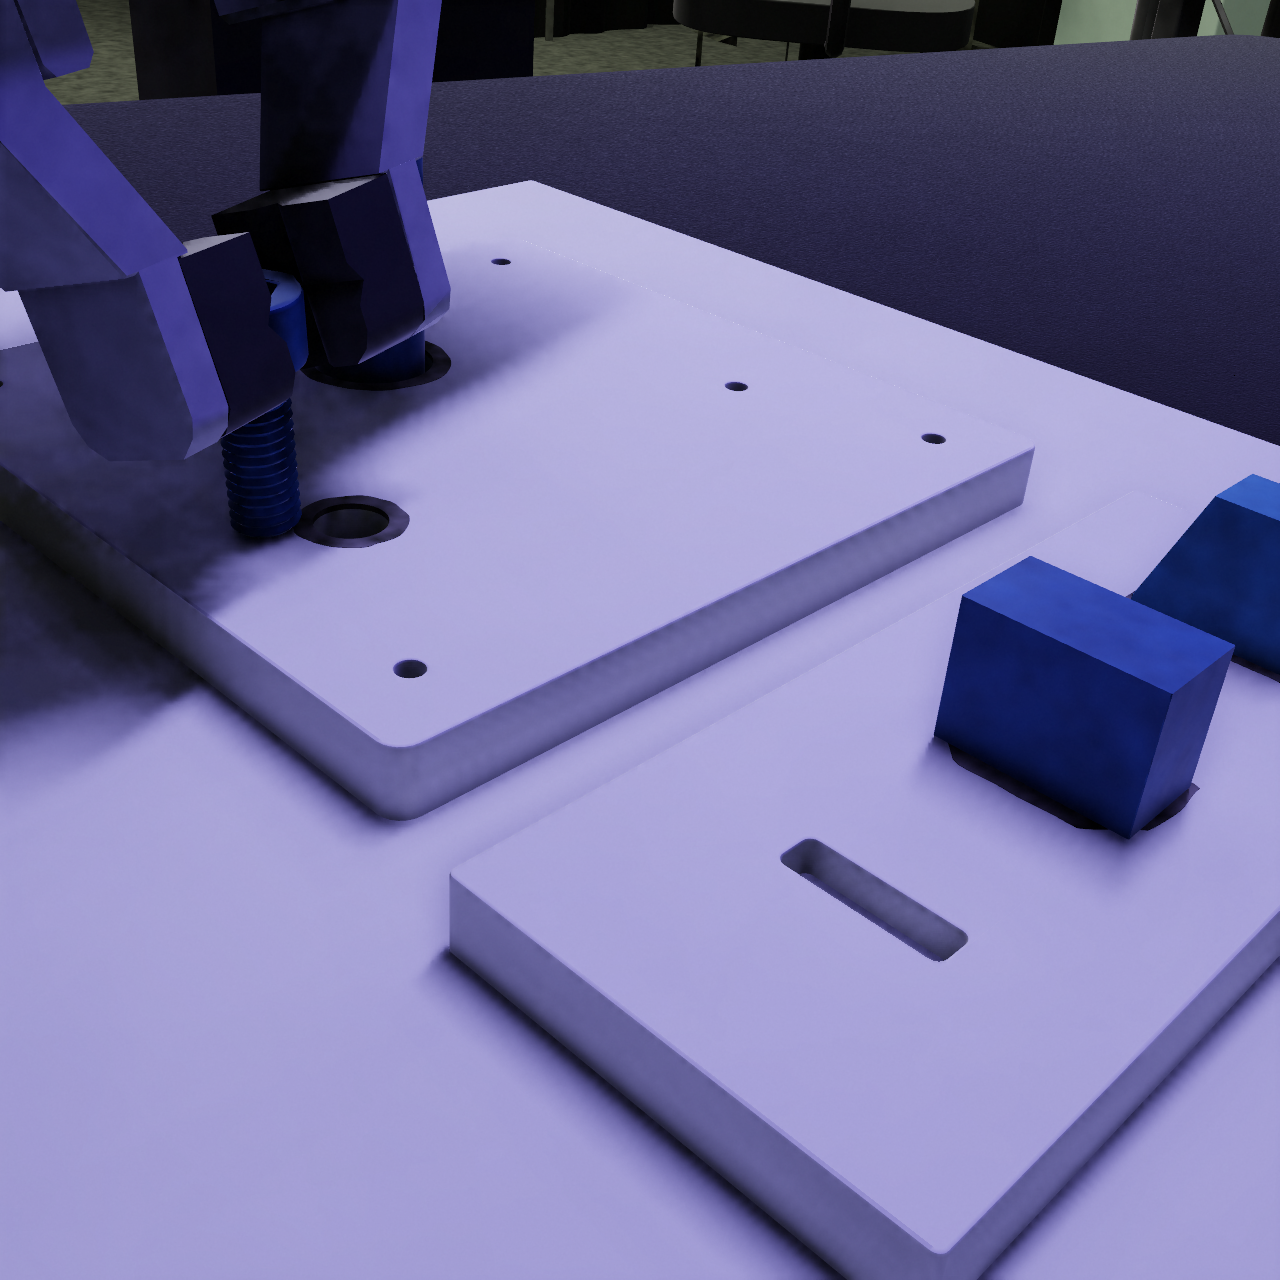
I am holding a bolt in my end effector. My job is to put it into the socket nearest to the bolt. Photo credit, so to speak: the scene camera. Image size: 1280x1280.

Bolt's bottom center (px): (266, 520)
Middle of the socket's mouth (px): (351, 520)
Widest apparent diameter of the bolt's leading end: 72 px
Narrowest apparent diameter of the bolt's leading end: 36 px
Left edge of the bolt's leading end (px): (230, 523)
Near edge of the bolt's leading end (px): (266, 539)
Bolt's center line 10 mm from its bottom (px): (258, 443)
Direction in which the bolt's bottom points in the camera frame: [-0.05, 0.81, 0.58]
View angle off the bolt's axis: 59°
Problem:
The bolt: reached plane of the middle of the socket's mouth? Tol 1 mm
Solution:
Yes
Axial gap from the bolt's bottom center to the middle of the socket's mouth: 0.6 mm
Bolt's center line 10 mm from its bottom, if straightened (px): (260, 440)
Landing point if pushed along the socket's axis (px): (266, 525)
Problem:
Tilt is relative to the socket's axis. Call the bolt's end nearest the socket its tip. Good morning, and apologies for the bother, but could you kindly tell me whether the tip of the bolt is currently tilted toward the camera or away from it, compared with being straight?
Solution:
Away
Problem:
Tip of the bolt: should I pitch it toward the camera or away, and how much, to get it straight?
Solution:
Toward, 3°
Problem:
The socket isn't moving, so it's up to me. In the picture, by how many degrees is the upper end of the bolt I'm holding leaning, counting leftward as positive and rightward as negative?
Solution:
2°
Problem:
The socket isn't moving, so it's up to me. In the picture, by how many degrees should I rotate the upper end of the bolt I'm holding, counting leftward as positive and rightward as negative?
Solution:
-2°
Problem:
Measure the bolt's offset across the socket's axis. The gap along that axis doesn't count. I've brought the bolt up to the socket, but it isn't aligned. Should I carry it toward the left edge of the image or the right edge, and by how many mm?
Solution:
The right edge, 9.5 mm
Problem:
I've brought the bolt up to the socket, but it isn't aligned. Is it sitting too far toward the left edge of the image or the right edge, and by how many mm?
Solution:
The left edge, 9.5 mm
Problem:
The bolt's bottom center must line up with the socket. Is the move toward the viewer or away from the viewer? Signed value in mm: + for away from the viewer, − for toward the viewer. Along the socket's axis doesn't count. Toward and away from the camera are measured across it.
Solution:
0.4
